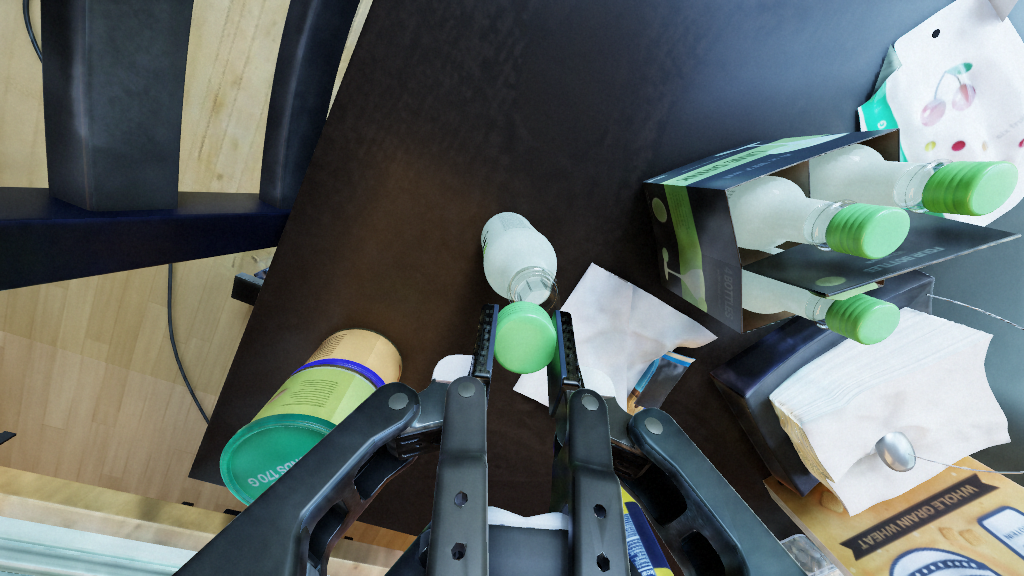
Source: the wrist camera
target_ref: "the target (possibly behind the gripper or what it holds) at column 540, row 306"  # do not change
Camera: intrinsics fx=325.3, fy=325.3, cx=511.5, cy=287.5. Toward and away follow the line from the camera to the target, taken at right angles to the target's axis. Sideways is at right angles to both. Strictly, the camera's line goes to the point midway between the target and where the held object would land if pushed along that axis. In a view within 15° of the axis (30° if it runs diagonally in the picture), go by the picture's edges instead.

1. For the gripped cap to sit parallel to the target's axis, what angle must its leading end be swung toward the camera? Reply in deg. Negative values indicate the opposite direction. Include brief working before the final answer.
If it were straight, the gripped cap would be seen about 29° from end-on
It's seen about 20° from end-on
Its tail end leans 29 - 20 = 9° toward the camera, so its leading end points away from the camera
=> 9
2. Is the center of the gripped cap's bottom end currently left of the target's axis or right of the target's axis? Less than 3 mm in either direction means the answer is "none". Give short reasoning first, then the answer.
Leading end at (522, 329), target at (540, 306)
Gap along the axis ≈ 14.7 mm
Pushed straight on, it lands at (518, 314)
Its miss has a component of 23.9 px left
Scale that way ≈ 2.12 px/mm
Offset = 23.9 / 2.12 = 11.3 mm
=> Left
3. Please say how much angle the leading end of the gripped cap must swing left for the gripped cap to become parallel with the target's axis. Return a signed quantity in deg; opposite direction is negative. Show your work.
Leading end at (522, 329)
10 mm back along its center line: (523, 337)
If it were straight, that would be at (526, 340)
The difference has a component of 1.0 px left
At about 2.49 px/mm, that's 1.0 / 2.49 = 0.4 mm
Its tail end leans asin(0.4 / 10) = 2° that way, so its leading end points right
=> 2
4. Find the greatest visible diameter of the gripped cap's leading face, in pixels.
59
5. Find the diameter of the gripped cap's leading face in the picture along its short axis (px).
56
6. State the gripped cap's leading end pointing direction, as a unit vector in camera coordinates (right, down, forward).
[-0.02, -0.21, 0.98]
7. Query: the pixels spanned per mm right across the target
2.1
